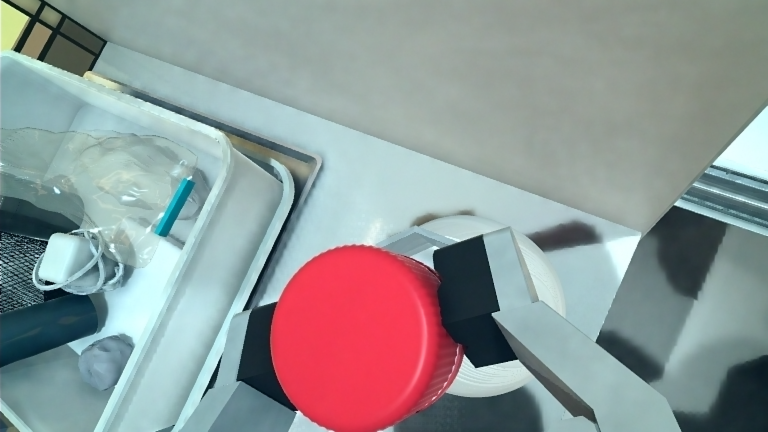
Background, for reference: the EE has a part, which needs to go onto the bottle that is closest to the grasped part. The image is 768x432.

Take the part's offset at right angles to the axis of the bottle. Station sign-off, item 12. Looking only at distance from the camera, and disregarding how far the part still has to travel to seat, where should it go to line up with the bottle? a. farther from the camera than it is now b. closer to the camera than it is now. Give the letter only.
b
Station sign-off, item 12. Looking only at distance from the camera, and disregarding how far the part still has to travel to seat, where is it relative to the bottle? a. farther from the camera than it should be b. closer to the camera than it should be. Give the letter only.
a
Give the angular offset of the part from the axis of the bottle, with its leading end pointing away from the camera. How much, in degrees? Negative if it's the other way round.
0
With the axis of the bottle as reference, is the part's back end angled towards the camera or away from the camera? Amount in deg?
0 degrees
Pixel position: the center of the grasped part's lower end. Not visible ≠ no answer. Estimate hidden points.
[389, 332]
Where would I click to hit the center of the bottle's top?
[414, 285]
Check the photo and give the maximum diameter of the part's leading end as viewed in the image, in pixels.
159 px
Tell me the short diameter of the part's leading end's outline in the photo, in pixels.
145 px
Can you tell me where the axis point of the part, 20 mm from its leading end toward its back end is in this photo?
[348, 335]
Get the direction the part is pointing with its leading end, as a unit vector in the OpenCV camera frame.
[0.34, 0.21, 0.91]
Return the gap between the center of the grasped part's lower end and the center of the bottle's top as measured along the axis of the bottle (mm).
4 mm
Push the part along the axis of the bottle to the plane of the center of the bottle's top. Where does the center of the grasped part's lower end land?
[395, 332]
